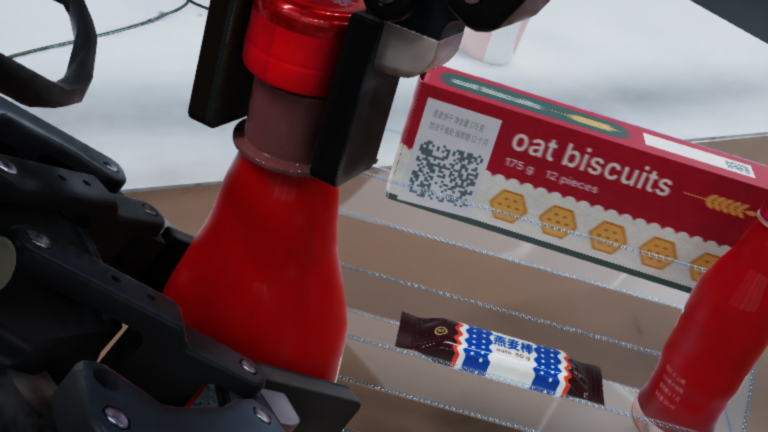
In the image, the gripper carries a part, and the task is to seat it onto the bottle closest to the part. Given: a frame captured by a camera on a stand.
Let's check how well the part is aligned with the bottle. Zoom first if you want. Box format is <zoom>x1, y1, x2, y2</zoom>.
<zoom>220, 0, 400, 180</zoom>
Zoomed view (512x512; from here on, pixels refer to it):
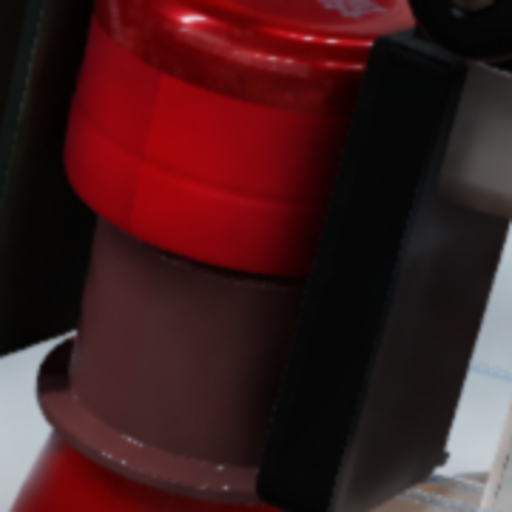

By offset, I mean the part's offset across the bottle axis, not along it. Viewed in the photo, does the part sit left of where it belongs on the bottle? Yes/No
Yes

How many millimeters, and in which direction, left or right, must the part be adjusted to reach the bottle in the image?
1.3 mm, right

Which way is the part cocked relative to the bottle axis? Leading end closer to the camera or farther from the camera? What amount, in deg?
0°

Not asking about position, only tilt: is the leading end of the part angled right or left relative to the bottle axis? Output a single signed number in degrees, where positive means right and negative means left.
0
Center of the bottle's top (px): (245, 219)
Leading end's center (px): (234, 197)
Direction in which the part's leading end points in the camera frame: [-0.24, 0.83, 0.51]
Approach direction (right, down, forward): [-0.24, 0.83, 0.51]
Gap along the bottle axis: 2.2 mm
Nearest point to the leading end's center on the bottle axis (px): (251, 195)
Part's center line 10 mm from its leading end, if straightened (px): (258, 83)
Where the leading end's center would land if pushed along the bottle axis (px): (228, 221)
